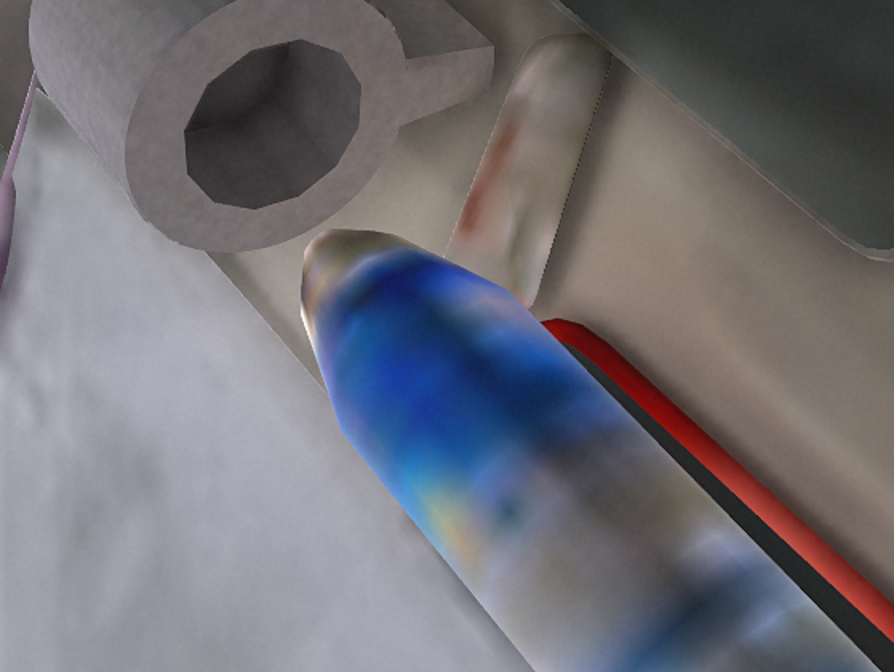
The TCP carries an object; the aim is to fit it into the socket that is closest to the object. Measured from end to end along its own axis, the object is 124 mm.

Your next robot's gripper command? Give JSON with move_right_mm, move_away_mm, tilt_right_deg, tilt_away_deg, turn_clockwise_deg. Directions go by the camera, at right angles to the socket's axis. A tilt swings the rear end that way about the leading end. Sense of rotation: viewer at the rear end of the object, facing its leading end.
{"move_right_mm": 5.3, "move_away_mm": 4.2, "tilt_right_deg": -1, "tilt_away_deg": 0, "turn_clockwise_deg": 0}
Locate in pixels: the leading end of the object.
[326, 249]
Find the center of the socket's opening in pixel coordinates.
[276, 128]
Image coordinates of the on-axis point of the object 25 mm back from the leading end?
[449, 387]
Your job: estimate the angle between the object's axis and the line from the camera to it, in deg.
51
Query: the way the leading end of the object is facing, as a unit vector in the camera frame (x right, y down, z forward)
[-0.64, -0.65, 0.41]
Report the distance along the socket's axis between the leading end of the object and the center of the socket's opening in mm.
23.6 mm
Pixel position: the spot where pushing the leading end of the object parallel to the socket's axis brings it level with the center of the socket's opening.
[228, 136]
